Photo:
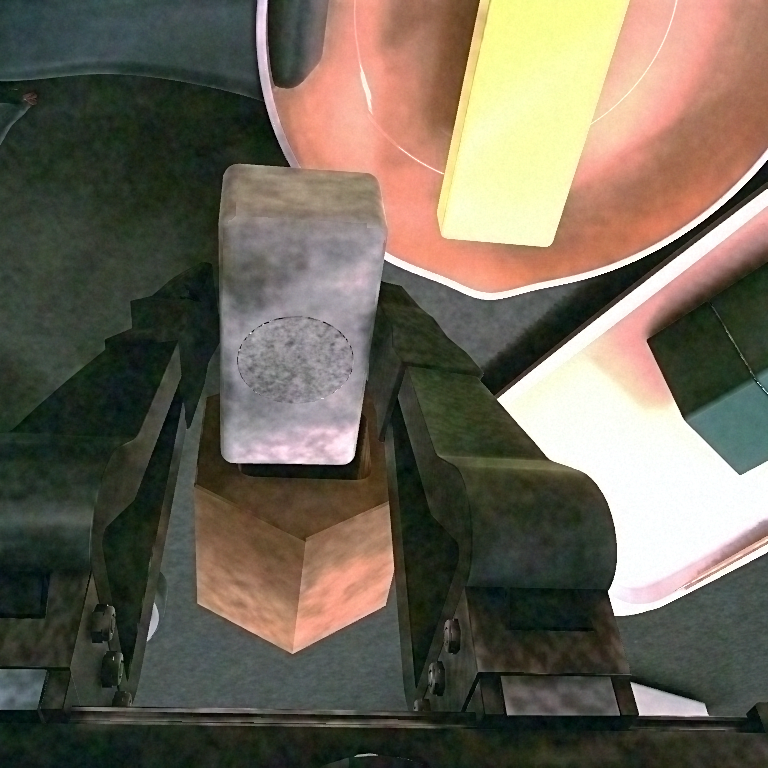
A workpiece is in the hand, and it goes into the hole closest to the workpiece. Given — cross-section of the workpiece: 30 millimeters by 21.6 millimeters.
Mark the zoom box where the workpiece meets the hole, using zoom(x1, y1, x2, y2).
zoom(20, 130, 470, 580)
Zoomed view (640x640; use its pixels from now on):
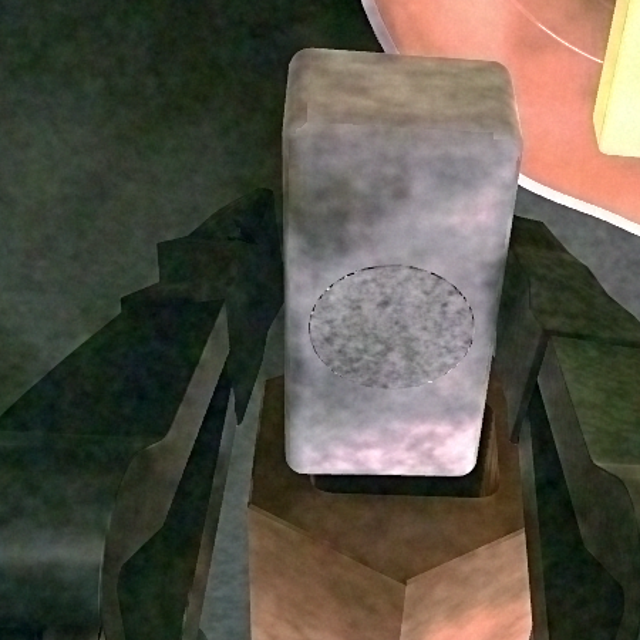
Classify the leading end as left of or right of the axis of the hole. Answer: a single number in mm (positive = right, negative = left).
-4
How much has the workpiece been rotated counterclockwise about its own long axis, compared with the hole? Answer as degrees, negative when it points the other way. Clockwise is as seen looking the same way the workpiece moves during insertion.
+1
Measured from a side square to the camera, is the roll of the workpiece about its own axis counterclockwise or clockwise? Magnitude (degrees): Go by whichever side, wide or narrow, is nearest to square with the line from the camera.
3° counterclockwise
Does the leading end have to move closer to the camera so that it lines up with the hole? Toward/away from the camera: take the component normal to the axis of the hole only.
no
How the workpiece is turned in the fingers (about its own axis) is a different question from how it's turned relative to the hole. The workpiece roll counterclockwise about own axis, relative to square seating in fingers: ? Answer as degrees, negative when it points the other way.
+1
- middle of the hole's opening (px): (405, 444)
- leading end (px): (380, 433)
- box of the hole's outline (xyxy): [309, 393, 501, 498]
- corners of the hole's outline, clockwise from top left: (316, 393), (493, 401), (501, 498), (309, 492)
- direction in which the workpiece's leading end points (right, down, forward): [-0.12, 0.73, 0.67]
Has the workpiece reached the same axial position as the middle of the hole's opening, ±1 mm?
no
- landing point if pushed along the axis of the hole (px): (379, 450)
